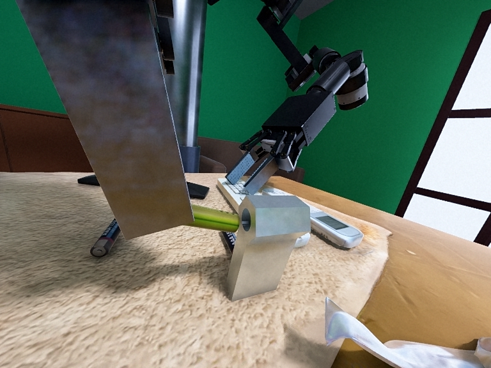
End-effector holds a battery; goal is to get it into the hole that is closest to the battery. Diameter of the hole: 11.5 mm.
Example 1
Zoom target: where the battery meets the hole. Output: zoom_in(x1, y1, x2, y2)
zoom_in(160, 170, 260, 270)
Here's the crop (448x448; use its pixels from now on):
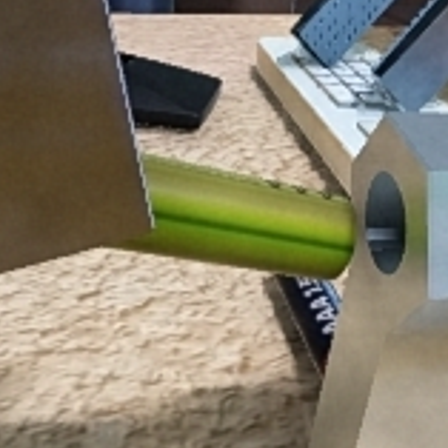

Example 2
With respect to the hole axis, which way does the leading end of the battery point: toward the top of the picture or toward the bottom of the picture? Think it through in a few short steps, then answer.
Leading end at (339, 238)
20 mm back along its center line: (179, 209)
If it were straight, that would be at (169, 249)
The difference has a component of 39.5 px toward the top of the picture
At about 9.34 px/mm, that's 39.5 / 9.34 = 4.2 mm
Its rear end leans asin(4.2 / 20) = 12° that way, so its leading end points toward the bottom of the picture
Answer: Down

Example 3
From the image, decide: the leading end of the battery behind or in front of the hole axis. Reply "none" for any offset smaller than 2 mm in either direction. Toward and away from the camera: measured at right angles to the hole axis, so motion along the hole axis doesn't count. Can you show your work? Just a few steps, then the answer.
Leading end at (339, 238), hole at (384, 222)
Gap along the axis ≈ 2.5 mm
Pushed straight in, it lands at (358, 237)
Its miss has a component of 26.7 px away from the viewer
Scale that way ≈ 3.23 px/mm
Offset = 26.7 / 3.23 = 8.3 mm
Answer: Behind

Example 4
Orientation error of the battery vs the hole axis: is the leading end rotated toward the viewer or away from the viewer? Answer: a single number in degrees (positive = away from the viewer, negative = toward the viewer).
8
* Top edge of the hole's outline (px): (381, 171)
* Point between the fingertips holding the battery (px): (11, 170)
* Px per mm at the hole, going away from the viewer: 3.5
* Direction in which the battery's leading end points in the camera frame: [0.84, 0.28, 0.46]
